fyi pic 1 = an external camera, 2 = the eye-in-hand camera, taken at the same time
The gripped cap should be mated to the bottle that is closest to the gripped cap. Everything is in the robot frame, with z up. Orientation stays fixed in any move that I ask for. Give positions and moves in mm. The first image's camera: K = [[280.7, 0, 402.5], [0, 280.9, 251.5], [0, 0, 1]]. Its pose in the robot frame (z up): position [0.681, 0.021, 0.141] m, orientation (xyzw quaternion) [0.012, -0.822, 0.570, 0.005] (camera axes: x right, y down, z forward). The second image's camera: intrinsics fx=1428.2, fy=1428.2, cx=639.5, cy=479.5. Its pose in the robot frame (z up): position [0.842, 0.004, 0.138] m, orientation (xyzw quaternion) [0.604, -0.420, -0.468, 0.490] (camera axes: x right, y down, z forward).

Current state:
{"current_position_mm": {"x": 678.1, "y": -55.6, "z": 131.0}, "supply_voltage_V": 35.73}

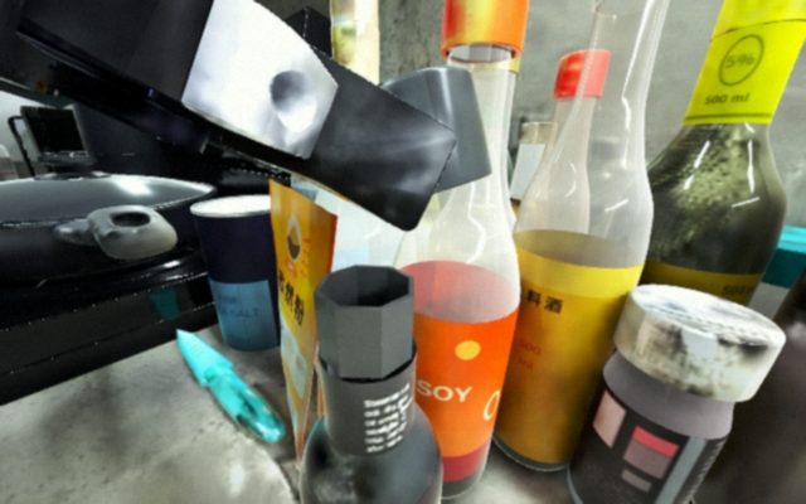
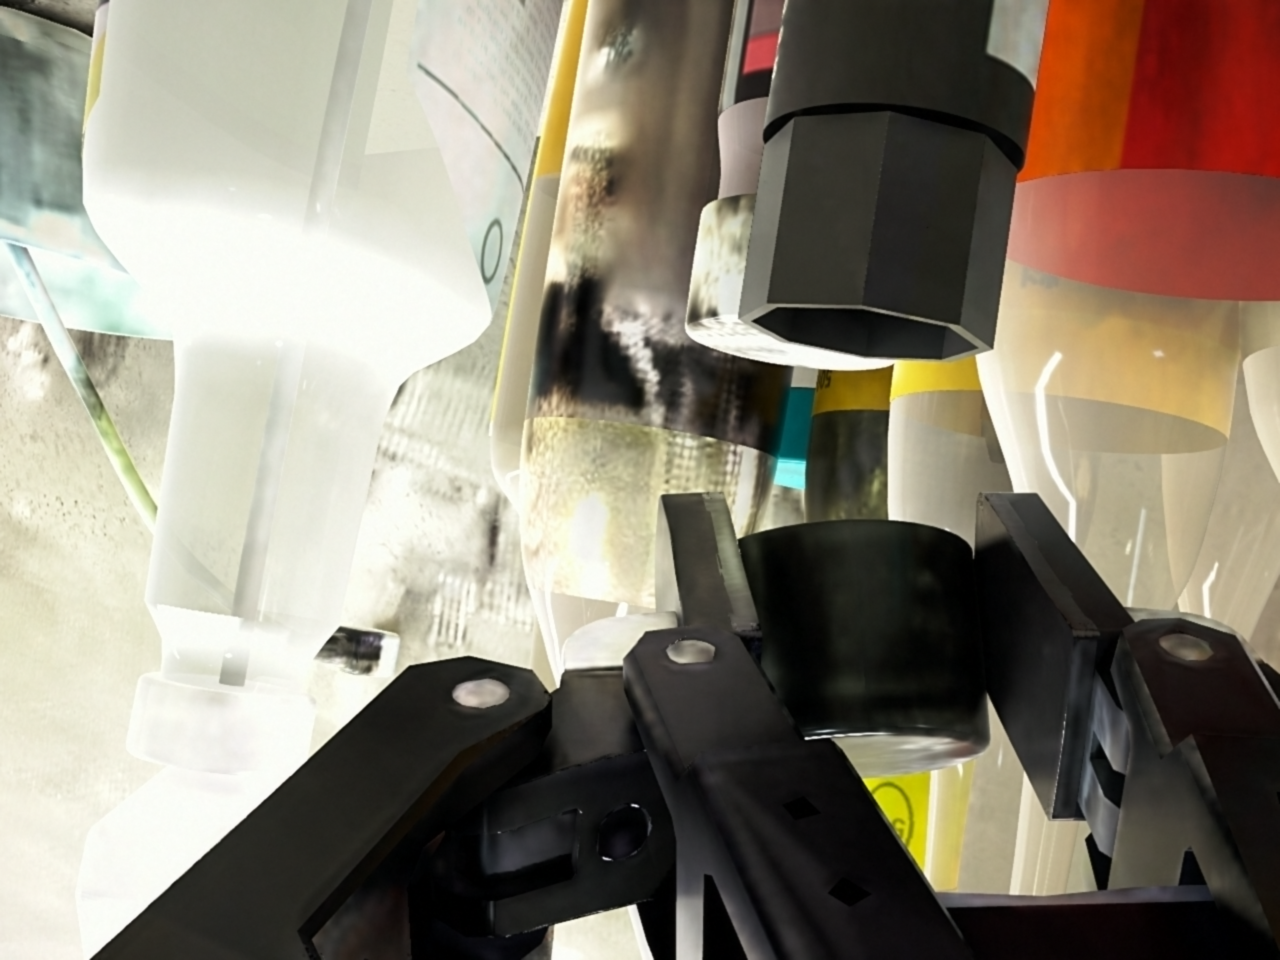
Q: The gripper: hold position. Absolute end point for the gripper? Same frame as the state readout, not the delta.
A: {"x": 678.1, "y": -55.6, "z": 131.0}
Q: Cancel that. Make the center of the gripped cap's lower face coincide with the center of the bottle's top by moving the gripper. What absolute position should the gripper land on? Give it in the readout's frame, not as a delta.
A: {"x": 694.9, "y": -48.9, "z": 106.1}
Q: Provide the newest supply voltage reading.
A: 35.73 V
